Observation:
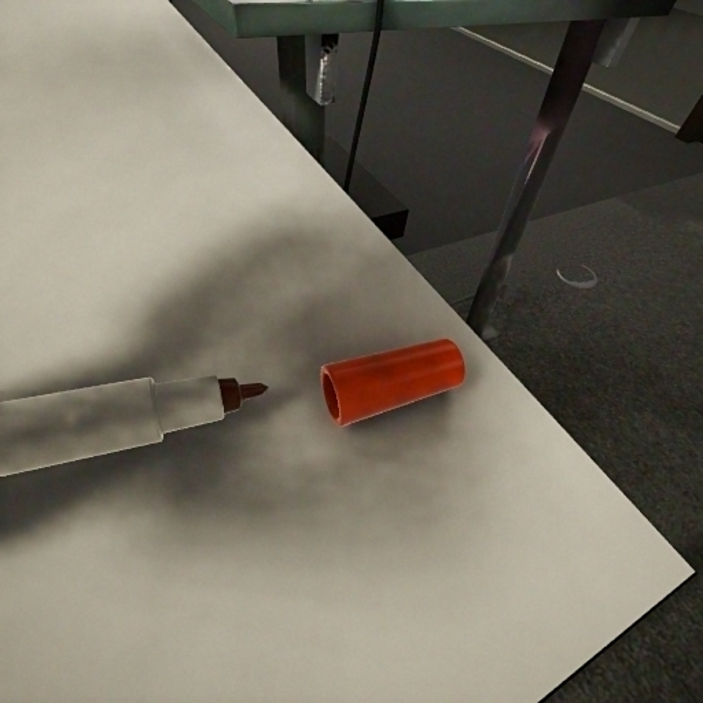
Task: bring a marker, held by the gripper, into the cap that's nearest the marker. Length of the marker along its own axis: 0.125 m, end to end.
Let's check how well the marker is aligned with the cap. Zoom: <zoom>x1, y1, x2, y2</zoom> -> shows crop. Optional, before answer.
<zoom>160, 250, 400, 490</zoom>
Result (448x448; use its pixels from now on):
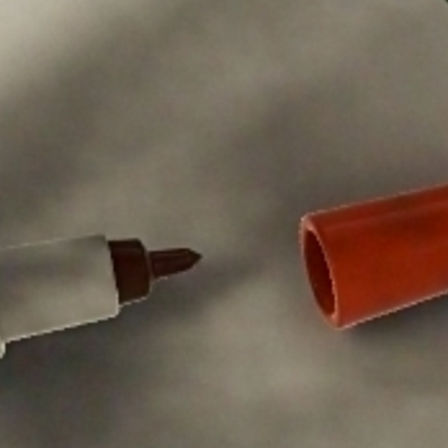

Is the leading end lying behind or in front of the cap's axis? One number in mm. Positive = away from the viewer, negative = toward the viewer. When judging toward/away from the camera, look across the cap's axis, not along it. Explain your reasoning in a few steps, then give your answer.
Leading end at (204, 255), cap at (318, 272)
Gap along the axis ≈ 14.1 mm
Pushed straight in, it lands at (303, 230)
Its miss has a component of 3.7 px away from the viewer
Scale that way ≈ 1.57 px/mm
Offset = 3.7 / 1.57 = 2.4 mm
Answer: 2.4
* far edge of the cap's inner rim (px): (309, 274)
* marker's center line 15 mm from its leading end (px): (88, 278)
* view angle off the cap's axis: 77 degrees
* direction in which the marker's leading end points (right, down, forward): [0.92, -0.16, 0.36]
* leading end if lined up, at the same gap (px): (217, 301)
